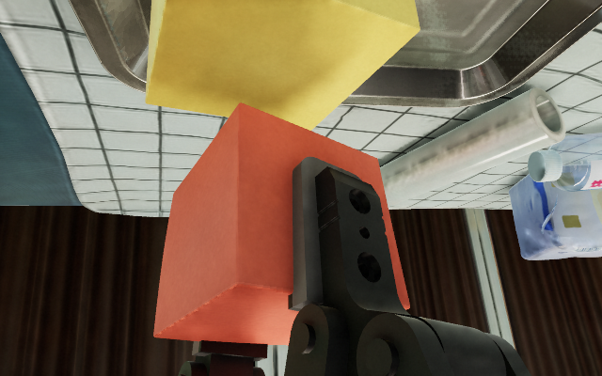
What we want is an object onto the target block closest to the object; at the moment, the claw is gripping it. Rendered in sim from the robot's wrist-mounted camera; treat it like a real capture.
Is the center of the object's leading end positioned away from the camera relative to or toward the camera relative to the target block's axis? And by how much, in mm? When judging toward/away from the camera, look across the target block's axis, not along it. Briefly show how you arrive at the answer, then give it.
Leading end at [272, 175], target block at [267, 71]
Gap along the axis ≈ 31.9 mm
Pushed straight on, it lands at [268, 91]
Its miss has a component of 20.3 px away from the camera
Scale that way ≈ 1.68 px/mm
Offset = 20.3 / 1.68 = 12.1 mm
So: away, 12.1 mm
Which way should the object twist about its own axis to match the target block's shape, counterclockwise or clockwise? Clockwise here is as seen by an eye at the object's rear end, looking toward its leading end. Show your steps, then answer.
Across its leading end, its midline runs from [201, 153] to [330, 194]
Matched to the target block, that would run from [197, 160] to [336, 188]
So it's rolled about 9° clockwise
So: counterclockwise
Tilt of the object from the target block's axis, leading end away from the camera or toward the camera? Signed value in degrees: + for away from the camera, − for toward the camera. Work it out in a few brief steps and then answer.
If it were straight, the object would be seen about 70° from end-on
It's seen about 55° from end-on
Its rear end leans 70 - 55 = 15° toward the camera, so its leading end points away from the camera
So: 15
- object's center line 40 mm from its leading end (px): [276, 295]
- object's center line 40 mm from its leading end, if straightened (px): [278, 301]
